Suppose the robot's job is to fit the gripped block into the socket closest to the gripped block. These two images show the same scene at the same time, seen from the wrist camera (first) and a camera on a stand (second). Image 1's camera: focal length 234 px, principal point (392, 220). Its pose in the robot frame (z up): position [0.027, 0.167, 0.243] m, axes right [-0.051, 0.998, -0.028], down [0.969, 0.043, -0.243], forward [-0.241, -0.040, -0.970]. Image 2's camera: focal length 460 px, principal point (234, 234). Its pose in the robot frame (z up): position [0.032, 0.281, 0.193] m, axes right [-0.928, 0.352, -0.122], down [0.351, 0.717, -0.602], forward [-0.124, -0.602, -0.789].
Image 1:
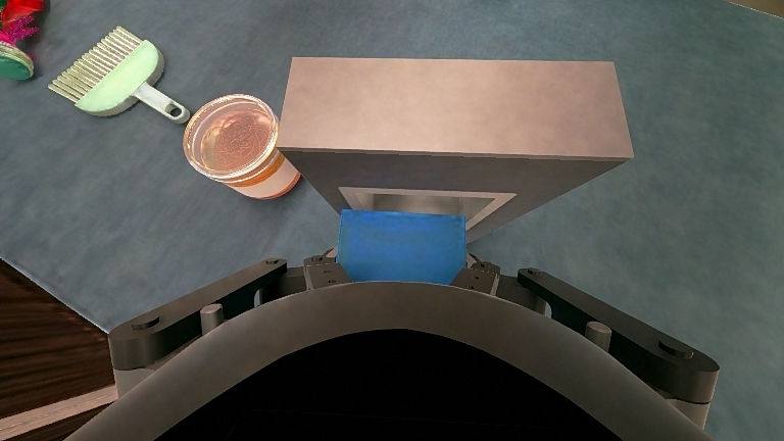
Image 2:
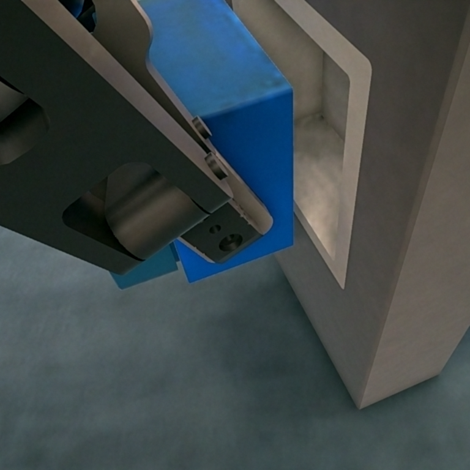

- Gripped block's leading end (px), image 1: (401, 226)
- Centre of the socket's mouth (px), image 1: (419, 214)
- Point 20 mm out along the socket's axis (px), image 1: (418, 246)
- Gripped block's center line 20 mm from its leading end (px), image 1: (400, 258)
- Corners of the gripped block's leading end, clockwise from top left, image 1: (341, 209), (466, 215), (442, 238), (359, 234)
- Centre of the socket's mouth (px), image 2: (286, 117)
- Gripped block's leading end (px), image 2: (252, 118)
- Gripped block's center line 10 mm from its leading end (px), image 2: (223, 128)
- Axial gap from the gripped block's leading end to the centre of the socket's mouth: 7.2 mm
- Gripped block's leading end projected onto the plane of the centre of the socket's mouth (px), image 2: (273, 111)
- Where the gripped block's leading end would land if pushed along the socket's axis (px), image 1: (402, 215)
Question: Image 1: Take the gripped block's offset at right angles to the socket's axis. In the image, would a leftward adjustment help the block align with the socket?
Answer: No
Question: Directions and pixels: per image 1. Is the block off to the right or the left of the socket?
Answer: It's off to the left.
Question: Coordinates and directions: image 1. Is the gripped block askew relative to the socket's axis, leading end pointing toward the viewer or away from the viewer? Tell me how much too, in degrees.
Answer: 1° away
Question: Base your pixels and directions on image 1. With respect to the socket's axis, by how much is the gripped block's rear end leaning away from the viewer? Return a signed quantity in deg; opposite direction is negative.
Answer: -1
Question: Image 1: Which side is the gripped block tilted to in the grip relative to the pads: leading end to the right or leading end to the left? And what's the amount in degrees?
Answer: 1° right
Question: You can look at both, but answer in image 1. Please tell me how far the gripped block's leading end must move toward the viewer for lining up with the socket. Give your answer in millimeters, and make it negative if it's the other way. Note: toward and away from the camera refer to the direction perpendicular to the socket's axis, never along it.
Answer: 4.3
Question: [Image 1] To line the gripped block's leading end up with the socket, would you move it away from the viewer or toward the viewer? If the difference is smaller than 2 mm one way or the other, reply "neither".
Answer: Toward
